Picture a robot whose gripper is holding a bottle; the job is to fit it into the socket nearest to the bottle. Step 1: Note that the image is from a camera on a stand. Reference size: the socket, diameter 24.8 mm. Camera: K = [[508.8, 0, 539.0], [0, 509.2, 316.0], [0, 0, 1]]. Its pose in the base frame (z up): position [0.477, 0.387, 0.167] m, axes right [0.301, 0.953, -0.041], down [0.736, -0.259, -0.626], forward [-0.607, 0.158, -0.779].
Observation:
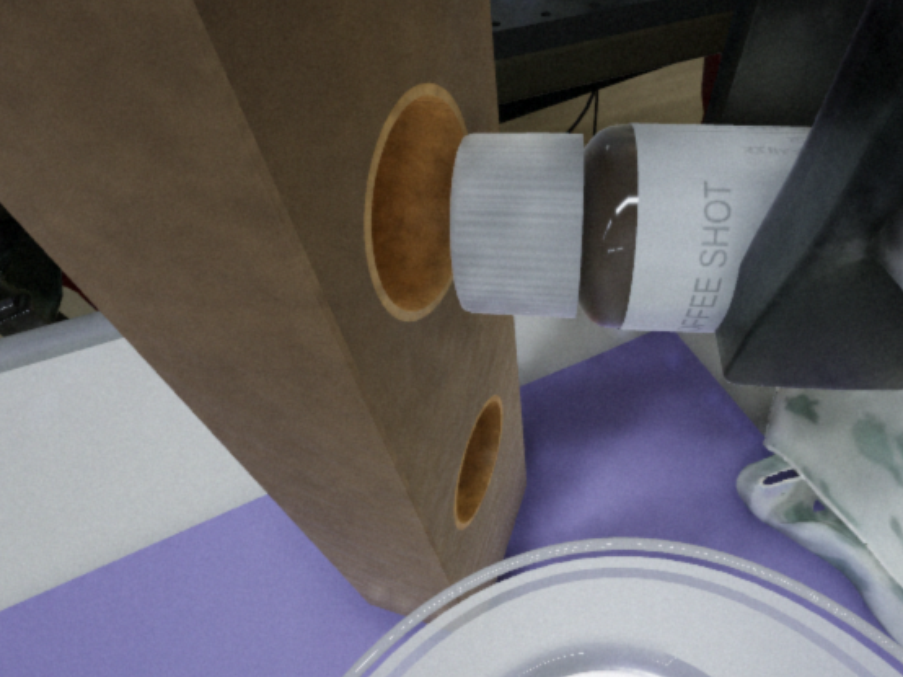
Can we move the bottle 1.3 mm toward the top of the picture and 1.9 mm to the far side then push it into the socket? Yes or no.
No. That move goes the wrong way. Swing the bottle's rear end 7.4° toward the bottom of the picture and 11.3° to the near side, pivoting on its leading end. Shift the bottle 1.3 mm toward the top of the picture and 1.9 mm to the near side. Then guide it straight in.

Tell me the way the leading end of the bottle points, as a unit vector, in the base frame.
[-0.34, -0.94, 0.04]

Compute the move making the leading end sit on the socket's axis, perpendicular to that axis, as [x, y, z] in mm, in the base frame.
[0.4, -0.3, 2.2]

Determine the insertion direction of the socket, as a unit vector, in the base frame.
[-0.55, -0.84, 0.00]

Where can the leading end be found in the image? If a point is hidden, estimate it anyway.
(466, 225)

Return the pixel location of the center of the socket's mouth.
(429, 208)

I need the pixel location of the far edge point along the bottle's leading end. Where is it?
(479, 228)

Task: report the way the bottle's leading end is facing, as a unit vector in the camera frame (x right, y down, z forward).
[-1.00, -0.03, 0.03]

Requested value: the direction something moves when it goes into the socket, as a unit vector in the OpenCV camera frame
[-0.96, -0.19, 0.20]

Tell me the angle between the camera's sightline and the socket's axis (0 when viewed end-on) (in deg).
64.6

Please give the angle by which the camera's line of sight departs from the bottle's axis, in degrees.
80.0

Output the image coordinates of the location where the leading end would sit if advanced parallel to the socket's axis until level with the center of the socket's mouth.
(434, 220)
